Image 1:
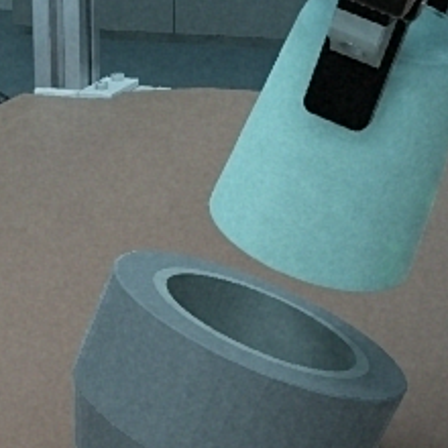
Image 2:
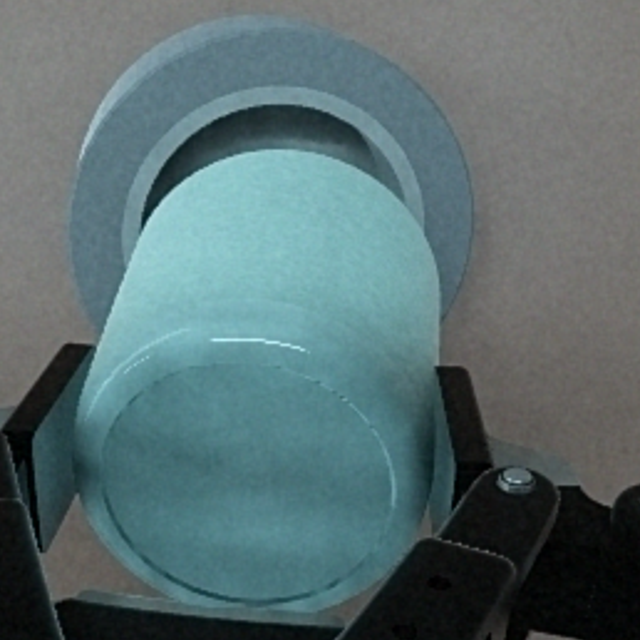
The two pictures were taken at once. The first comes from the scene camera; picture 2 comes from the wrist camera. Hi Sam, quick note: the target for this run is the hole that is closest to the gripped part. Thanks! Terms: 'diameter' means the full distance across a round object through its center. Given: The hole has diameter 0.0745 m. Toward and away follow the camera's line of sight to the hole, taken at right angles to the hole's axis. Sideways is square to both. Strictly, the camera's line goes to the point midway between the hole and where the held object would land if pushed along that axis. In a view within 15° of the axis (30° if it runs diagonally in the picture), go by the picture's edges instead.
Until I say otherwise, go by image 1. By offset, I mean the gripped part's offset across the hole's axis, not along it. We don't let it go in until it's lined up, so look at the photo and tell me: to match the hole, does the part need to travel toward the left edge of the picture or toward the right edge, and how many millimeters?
Toward the left edge, 2.7 mm

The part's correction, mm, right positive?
-2.7 mm

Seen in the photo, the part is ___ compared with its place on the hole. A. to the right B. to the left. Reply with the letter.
A

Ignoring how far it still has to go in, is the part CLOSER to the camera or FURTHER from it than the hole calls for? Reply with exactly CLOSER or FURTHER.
CLOSER

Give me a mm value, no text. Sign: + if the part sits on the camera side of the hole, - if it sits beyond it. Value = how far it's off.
4.2

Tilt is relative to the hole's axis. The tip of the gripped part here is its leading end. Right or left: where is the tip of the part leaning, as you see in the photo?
right

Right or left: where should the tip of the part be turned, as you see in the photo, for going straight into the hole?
left

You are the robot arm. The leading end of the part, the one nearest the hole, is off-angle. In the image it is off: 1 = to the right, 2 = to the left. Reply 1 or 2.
1

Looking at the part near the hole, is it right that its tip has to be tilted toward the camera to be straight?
Yes

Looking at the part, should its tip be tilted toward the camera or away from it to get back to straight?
toward
